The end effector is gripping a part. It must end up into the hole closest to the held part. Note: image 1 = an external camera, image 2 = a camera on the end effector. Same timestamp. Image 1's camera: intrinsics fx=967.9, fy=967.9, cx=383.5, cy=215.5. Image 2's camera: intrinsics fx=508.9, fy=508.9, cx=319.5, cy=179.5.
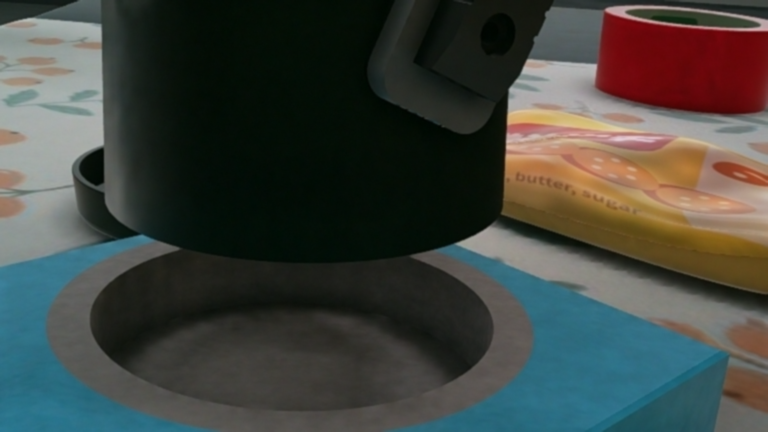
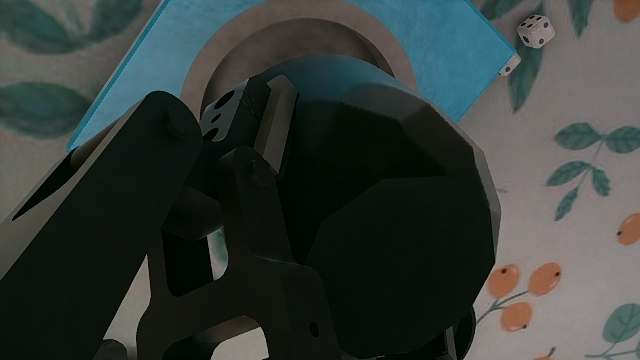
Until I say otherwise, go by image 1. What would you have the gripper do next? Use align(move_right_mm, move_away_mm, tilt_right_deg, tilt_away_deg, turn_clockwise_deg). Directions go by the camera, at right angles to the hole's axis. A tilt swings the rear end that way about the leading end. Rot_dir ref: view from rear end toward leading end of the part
align(-1.3, -7.7, 2, 0, 0)
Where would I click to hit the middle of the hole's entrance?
(296, 308)
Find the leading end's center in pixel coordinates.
(307, 188)
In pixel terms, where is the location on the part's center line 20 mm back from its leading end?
(308, 87)
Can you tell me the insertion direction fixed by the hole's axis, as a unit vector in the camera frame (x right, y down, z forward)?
[-0.07, 0.94, 0.33]
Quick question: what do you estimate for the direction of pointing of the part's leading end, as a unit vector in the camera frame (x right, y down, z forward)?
[-0.04, 0.94, 0.33]
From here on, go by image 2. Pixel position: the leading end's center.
(320, 166)
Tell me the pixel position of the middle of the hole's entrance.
(304, 125)
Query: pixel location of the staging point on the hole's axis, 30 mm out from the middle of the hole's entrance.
(325, 153)
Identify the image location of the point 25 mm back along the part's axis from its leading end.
(343, 196)
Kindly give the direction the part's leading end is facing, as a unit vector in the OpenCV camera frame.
[-0.28, -0.39, 0.88]
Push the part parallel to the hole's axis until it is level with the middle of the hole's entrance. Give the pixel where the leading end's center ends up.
(305, 144)
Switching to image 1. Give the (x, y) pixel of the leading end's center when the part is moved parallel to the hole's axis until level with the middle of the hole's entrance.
(302, 292)
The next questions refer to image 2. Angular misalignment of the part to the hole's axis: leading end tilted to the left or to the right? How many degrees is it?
Left, 1 degree
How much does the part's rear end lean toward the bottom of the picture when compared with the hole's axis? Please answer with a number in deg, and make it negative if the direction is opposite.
-1
